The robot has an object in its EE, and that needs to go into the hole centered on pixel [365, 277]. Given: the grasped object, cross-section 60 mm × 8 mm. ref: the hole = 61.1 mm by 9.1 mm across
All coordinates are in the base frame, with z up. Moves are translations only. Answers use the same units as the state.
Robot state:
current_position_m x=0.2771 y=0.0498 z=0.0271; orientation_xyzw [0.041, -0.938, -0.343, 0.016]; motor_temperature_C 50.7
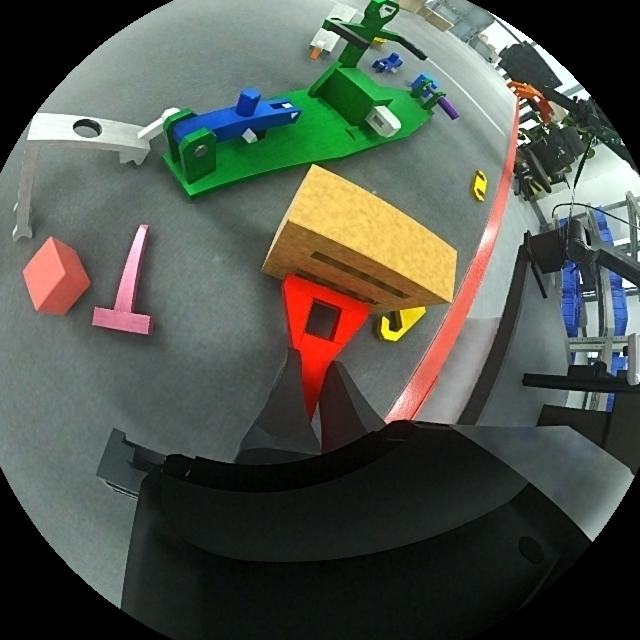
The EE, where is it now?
x=0.2771 y=0.0498 z=0.0271

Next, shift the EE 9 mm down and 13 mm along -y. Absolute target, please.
x=0.2771 y=0.0368 z=0.0181

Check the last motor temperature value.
50.7 C
